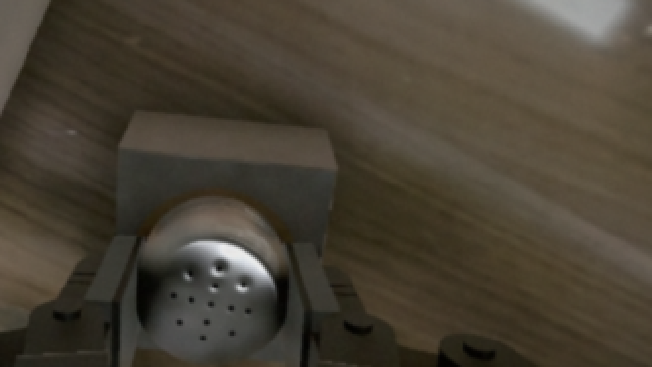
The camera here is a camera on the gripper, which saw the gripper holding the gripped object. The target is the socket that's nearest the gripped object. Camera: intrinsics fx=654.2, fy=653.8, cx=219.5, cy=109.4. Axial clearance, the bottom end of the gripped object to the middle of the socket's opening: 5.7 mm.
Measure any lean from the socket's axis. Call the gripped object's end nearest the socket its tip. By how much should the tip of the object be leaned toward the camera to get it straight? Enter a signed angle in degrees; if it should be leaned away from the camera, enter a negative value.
10°
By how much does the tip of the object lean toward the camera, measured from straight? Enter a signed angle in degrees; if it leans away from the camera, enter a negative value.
-10°
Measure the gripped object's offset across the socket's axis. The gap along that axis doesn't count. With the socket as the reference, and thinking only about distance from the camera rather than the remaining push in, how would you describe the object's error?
Closer to the camera than the target
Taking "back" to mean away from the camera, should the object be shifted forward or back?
back
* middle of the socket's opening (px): (214, 262)
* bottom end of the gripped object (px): (213, 262)
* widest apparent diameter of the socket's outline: 142 px
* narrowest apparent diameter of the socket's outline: 120 px
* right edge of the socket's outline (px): (285, 268)
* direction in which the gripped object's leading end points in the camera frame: [0.02, -0.20, 0.98]
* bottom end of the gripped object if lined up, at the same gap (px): (213, 275)
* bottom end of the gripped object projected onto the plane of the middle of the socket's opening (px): (214, 249)
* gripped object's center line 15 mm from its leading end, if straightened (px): (210, 302)
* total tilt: 10 degrees
